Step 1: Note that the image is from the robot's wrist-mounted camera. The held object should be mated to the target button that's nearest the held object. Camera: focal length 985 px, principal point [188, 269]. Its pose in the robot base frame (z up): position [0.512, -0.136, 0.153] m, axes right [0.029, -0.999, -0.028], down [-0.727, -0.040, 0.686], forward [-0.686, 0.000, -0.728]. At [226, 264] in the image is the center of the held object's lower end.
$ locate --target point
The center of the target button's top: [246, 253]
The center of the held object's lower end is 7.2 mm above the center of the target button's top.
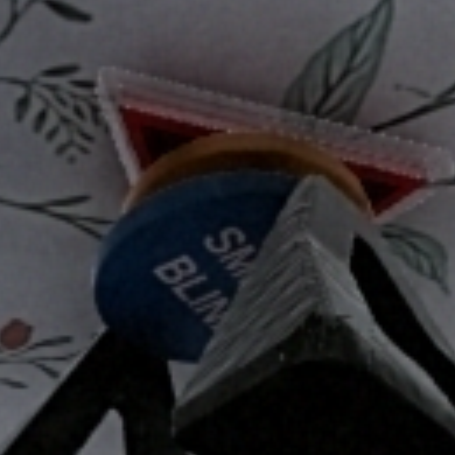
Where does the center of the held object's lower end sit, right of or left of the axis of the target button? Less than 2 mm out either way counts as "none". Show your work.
Leading end at [226, 264], target button at [246, 253]
Gap along the axis ≈ 7.2 mm
Pushed straight on, it lands at [226, 237]
Its miss has a component of 19.5 px left
Scale that way ≈ 5.29 px/mm
Offset = 19.5 / 5.29 = 3.7 mm
So: left
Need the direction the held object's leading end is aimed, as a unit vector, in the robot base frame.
[0.13, 0.15, -0.98]
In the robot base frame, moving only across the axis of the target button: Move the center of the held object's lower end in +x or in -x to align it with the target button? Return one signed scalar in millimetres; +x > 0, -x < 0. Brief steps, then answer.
Move right ≈ 3.7 mm, along [0.07, -1.00, 0.00]
Move away from the camera ≈ 4.0 mm, along [-1.00, -0.07, 0.00]
x: 3.7 × 0.07 + 4.0 × -1.0 = -3.7 mm
So: -3.7
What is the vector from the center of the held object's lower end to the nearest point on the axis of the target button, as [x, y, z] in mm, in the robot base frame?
[-3.7, -4.0, 0.0]
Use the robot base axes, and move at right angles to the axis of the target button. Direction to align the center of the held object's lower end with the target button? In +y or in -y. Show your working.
Move right ≈ 3.7 mm, along [0.07, -1.00, 0.00]
Move away from the camera ≈ 4.0 mm, along [-1.00, -0.07, 0.00]
y: 3.7 × -1.0 + 4.0 × -0.07 = -4.0 mm
So: -y
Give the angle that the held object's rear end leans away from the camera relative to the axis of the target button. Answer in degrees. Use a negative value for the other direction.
8
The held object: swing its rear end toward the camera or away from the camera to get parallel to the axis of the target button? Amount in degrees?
toward, 8°
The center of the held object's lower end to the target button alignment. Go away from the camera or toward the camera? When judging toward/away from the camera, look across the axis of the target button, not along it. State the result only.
away
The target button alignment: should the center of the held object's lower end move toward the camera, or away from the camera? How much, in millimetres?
away, 4.0 mm
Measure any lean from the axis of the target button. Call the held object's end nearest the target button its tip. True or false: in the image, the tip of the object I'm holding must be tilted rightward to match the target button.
True
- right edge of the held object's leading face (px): [358, 248]
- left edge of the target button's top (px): [117, 254]
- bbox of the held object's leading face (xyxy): [92, 168, 358, 341]
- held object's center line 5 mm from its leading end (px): [230, 285]
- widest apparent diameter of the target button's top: 257 px
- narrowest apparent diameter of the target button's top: 192 px
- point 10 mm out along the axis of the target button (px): [247, 290]
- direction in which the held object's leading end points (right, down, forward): [-0.12, -0.77, 0.63]
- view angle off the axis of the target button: 42°
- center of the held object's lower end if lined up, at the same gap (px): [246, 279]
